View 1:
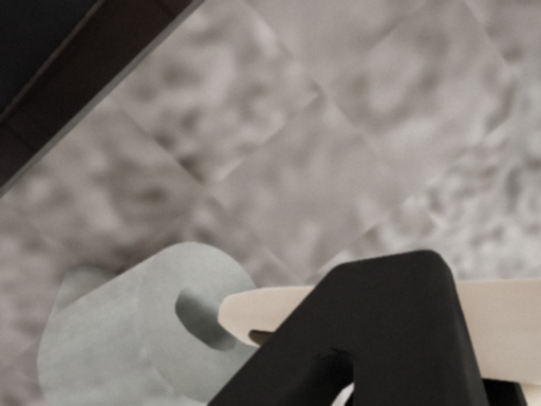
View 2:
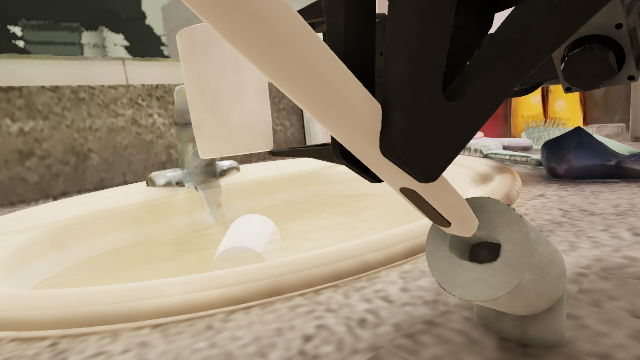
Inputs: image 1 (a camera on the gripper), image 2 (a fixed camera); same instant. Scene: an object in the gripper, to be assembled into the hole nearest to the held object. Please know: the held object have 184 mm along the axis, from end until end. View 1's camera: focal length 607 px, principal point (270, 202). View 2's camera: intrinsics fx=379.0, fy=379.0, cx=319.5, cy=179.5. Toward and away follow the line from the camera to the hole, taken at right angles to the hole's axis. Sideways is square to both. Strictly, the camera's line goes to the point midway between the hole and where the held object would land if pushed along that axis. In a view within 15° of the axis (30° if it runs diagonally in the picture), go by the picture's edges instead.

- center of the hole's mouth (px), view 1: (208, 319)
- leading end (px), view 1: (227, 319)
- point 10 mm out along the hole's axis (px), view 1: (246, 303)
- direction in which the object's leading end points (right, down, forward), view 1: [-0.69, 0.11, 0.72]
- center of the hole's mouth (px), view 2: (473, 246)
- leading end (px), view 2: (466, 231)
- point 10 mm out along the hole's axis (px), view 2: (457, 237)
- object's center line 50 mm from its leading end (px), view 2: (336, 104)
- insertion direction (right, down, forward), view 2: [0.66, 0.33, 0.67]
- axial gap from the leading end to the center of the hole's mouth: 0.7 cm
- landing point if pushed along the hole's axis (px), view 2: (476, 237)
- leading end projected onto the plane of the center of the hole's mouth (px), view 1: (201, 330)
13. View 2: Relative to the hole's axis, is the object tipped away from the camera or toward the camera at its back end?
away
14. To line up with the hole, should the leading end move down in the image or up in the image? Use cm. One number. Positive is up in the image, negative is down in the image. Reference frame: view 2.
-0.2
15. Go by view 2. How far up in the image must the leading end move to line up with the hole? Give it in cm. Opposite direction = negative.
-0.2
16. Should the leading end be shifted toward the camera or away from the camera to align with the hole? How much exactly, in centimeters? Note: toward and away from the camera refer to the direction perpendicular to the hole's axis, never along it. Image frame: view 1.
away, 0.2 cm
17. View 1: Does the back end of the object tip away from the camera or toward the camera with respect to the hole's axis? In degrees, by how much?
toward, 5°
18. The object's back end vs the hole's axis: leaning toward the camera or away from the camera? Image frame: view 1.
toward
